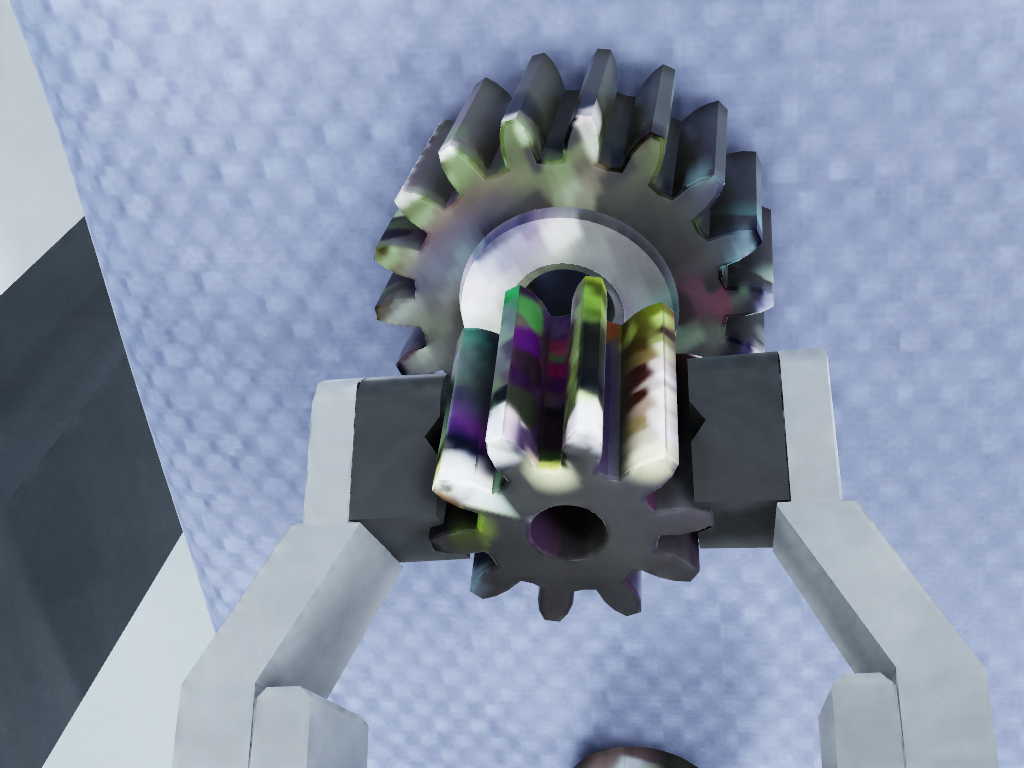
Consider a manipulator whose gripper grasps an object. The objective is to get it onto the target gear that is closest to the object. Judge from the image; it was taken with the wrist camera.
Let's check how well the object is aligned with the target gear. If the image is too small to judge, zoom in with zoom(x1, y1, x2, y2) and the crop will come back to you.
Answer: zoom(380, 130, 840, 590)
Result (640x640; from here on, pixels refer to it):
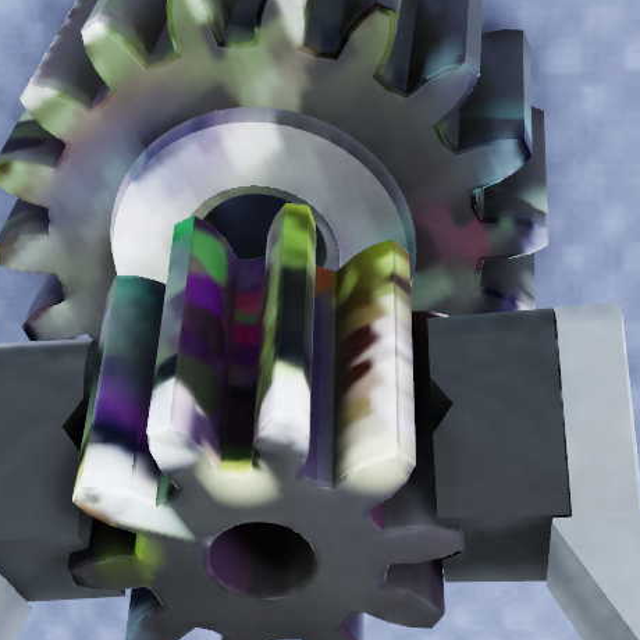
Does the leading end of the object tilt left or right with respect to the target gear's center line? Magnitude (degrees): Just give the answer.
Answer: 6° left
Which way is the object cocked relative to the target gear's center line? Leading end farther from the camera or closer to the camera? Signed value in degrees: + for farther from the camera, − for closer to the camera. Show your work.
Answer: Leading end at [274, 342]
20 mm back along its center line: [263, 512]
If it were straight, that would be at [243, 482]
The difference has a component of 26.5 px farther from the camera
At about 10.34 px/mm, that's 26.5 / 10.34 = 2.6 mm
Its back end leans asin(2.6 / 20) = 7° that way, so its leading end points closer to the camera
Answer: -7
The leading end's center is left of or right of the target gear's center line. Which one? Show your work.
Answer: Leading end at [274, 342], target gear at [258, 258]
Gap along the axis ≈ 8.7 mm
Pushed straight on, it lands at [285, 290]
Its miss has a component of 33.6 px right
Scale that way ≈ 11.22 px/mm
Offset = 33.6 / 11.22 = 3.0 mm
Answer: right
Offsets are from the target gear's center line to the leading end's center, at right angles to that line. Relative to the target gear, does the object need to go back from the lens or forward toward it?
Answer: Forward toward the lens, 2.7 mm.
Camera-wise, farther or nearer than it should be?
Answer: Farther
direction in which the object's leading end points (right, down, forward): [0.08, -0.66, 0.75]
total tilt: 9°
